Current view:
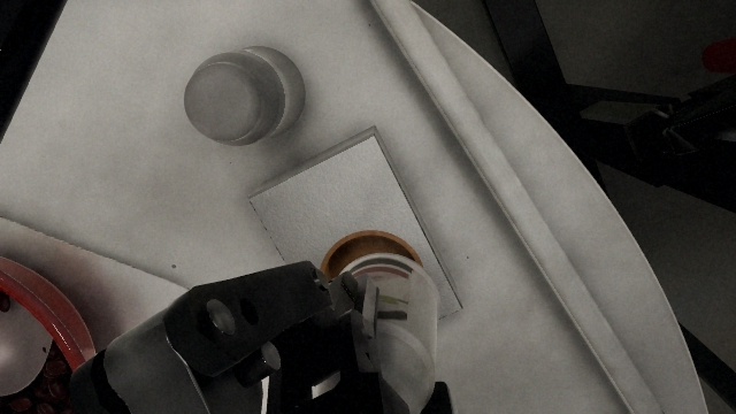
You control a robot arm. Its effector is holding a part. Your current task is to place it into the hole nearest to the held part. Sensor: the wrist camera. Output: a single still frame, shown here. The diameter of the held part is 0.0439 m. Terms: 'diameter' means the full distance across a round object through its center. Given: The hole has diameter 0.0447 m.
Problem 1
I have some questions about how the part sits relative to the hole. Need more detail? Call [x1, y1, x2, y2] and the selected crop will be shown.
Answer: [250, 184, 480, 414]
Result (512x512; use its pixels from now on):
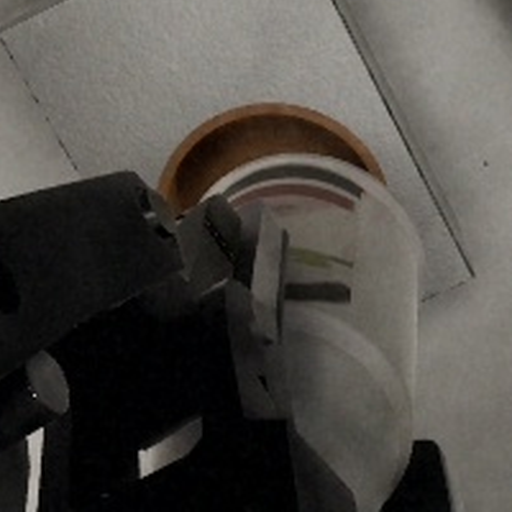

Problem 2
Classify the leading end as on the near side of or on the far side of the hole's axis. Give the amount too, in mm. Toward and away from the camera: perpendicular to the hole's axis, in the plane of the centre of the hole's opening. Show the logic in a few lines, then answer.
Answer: Leading end at (302, 264), hole at (272, 216)
Gap along the axis ≈ 35.0 mm
Pushed straight in, it lands at (302, 193)
Its miss has a component of 23.3 px to the near side
Scale that way ≈ 4.51 px/mm
Offset = 23.3 / 4.51 = 5.2 mm
=> Near side, 5.2 mm

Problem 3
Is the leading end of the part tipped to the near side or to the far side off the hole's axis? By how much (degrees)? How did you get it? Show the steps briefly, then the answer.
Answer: If it were straight, the part would be seen about 24° from end-on
It's seen about 27° from end-on
Its tail end leans 27 - 24 = 3° to the far side, so its leading end points to the near side
=> Near side, 3°

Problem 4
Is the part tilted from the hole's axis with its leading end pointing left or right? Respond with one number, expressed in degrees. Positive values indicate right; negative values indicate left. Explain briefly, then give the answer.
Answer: Leading end at (302, 264)
30 mm back along its center line: (287, 351)
If it were straight, that would be at (302, 343)
The difference has a component of 15.0 px left
At about 6.37 px/mm, that's 15.0 / 6.37 = 2.4 mm
Its tail end leans asin(2.4 / 30) = 5° that way, so its leading end points right
=> +5
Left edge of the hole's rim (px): (165, 213)
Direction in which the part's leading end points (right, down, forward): [0.11, -0.29, 0.95]
